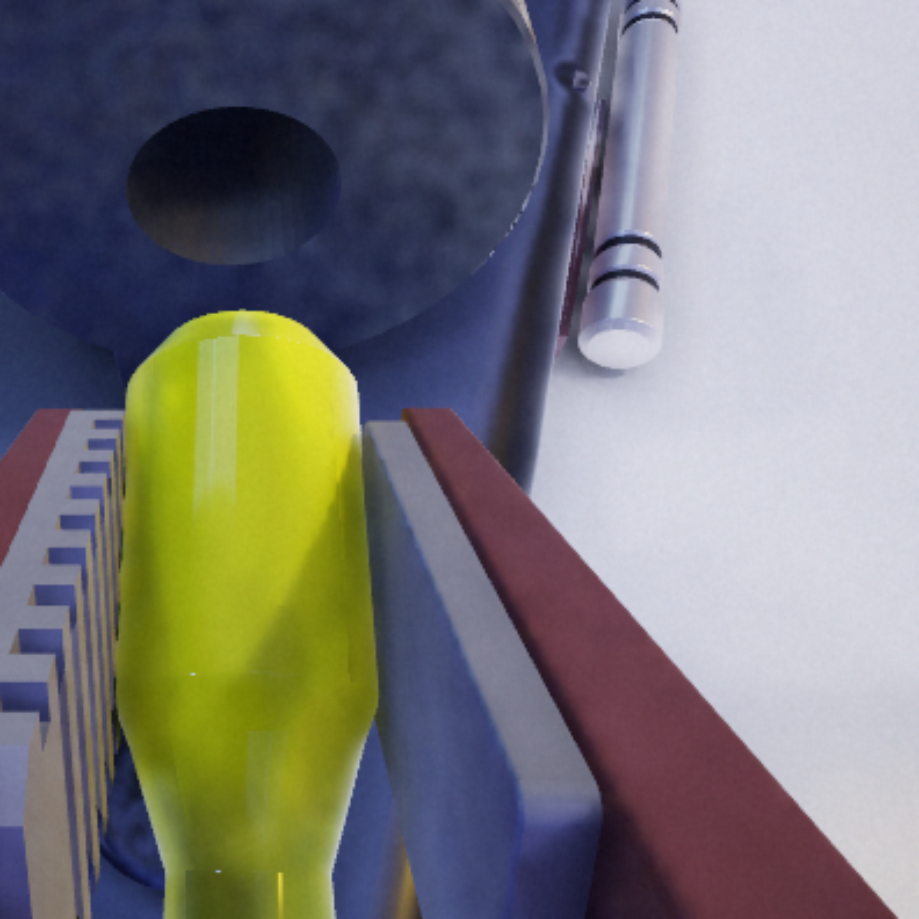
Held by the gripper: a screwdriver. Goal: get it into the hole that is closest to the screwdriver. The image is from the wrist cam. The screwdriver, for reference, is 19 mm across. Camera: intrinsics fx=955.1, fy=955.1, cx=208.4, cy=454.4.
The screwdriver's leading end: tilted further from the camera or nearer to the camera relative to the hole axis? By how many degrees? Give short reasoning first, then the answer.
Leading end at (240, 353)
30 mm back along its center line: (248, 717)
If it were straight, that would be at (254, 710)
The difference has a component of 7.0 px further from the camera
At about 3.81 px/mm, that's 7.0 / 3.81 = 1.8 mm
Its rear end leans asin(1.8 / 30) = 3° that way, so its leading end points nearer to the camera
So: Nearer, 3°
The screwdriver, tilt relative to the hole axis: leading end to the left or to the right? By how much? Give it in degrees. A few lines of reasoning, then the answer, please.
Leading end at (240, 353)
30 mm back along its center line: (248, 717)
If it were straight, that would be at (254, 710)
The difference has a component of 7.1 px to the left
At about 14.46 px/mm, that's 7.1 / 14.46 = 0.5 mm
Its rear end leans asin(0.5 / 30) = 1° that way, so its leading end points to the right
So: Right, 1°
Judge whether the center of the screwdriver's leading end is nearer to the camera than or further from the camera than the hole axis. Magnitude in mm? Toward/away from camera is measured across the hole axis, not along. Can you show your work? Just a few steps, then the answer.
Leading end at (240, 353), hole at (233, 193)
Gap along the axis ≈ 21.3 mm
Pushed straight in, it lands at (232, 171)
Its miss has a component of 21.5 px nearer to the camera
Scale that way ≈ 7.73 px/mm
Offset = 21.5 / 7.73 = 2.8 mm
So: Nearer, 2.8 mm
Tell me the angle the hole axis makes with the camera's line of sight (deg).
45°
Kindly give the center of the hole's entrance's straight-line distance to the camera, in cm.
9.7 cm
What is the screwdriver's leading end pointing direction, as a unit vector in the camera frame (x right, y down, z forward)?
[0.00, -0.90, 0.44]
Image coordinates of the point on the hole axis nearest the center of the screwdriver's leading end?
(240, 372)
